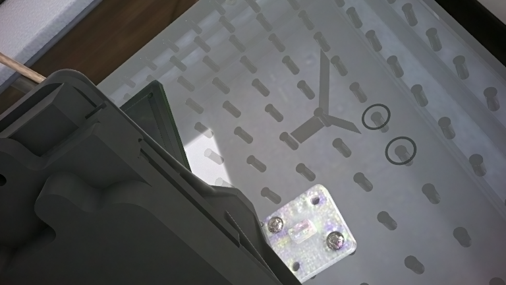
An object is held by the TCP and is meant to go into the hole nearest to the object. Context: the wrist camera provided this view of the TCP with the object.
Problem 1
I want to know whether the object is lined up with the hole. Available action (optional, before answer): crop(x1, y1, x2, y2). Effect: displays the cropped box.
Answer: crop(230, 185, 330, 285)
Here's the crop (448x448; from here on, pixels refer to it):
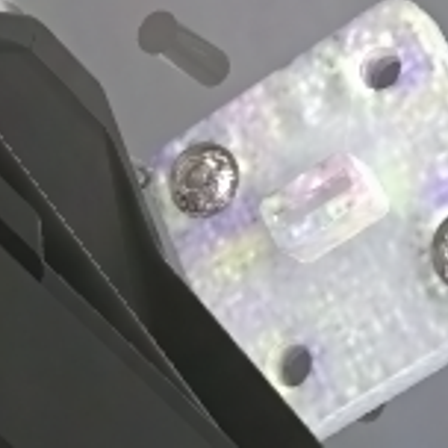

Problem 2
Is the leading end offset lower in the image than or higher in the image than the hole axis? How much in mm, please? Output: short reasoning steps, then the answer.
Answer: Leading end at [135, 189], hole at [311, 199]
Gap along the axis ≈ 32.2 mm
Pushed straight in, it lands at [279, 265]
Its miss has a component of 73.0 px toward the bottom of the picture
Scale that way ≈ 9.01 px/mm
Offset = 73.0 / 9.01 = 8.1 mm
Final answer: 8.1 mm lower

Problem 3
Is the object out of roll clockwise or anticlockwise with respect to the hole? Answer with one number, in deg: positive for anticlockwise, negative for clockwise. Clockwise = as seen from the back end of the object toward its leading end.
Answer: -16
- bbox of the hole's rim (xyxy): [272, 168, 351, 231]
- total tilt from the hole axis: 2°
